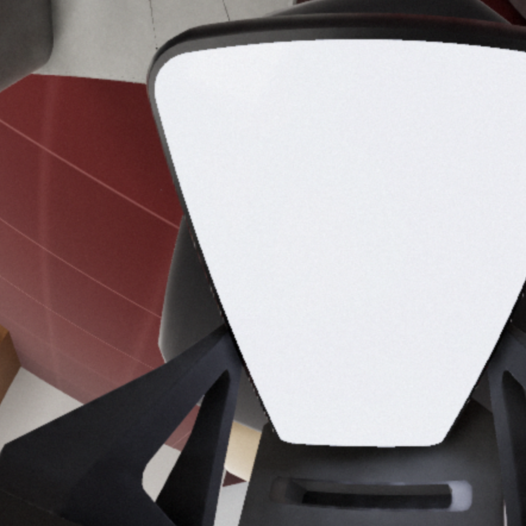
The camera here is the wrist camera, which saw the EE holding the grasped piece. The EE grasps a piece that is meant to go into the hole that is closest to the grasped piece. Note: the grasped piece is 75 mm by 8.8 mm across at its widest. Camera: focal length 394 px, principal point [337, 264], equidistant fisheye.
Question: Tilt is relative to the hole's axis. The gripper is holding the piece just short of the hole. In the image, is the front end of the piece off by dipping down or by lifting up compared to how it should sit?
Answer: up
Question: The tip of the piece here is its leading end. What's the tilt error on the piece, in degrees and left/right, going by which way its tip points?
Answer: 17° left
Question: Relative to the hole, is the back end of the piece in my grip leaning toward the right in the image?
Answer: Yes
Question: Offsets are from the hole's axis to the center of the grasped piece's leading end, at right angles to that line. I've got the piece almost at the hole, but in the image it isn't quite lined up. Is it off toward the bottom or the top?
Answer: top
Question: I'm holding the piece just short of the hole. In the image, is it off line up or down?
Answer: up
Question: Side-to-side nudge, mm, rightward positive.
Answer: -2.3 mm
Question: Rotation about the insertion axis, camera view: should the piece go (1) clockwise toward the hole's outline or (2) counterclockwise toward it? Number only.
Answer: 1
